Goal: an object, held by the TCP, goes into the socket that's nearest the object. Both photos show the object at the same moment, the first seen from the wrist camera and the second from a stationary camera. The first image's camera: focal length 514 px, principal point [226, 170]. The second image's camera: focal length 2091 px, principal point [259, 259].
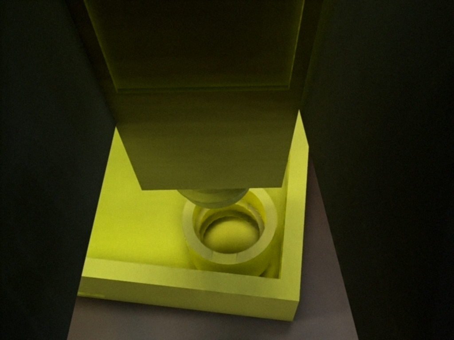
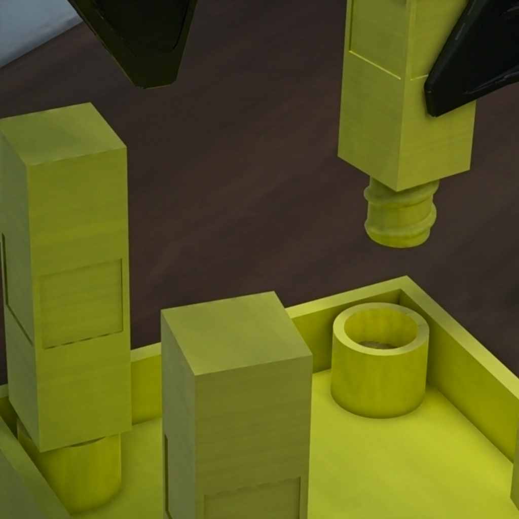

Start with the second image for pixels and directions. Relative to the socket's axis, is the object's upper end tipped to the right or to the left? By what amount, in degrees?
Right, 1°
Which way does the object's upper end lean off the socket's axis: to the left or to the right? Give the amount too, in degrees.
Right, 1°
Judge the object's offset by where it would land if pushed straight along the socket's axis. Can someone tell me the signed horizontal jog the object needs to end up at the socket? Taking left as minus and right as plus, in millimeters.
-3 mm
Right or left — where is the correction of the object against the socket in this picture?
Left
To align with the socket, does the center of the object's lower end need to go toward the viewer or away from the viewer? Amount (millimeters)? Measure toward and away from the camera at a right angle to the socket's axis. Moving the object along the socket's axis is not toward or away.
0 mm
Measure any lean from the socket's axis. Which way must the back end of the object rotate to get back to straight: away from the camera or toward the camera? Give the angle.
Toward the camera, 3°
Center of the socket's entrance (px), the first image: [228, 218]
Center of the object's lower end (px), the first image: [215, 174]
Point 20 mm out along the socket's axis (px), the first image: [226, 192]
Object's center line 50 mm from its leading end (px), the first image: [207, 59]
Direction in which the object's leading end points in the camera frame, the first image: [0.01, 0.43, 0.90]
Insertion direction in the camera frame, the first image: [0.04, 0.47, 0.88]
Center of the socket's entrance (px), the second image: [381, 328]
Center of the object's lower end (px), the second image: [397, 233]
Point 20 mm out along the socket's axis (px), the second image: [384, 277]
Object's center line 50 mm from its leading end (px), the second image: [408, 91]
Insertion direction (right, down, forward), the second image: [-0.02, 0.85, 0.52]
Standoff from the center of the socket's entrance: 37 mm
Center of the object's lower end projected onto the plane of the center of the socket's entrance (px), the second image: [391, 329]
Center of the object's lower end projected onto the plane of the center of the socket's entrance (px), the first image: [222, 225]
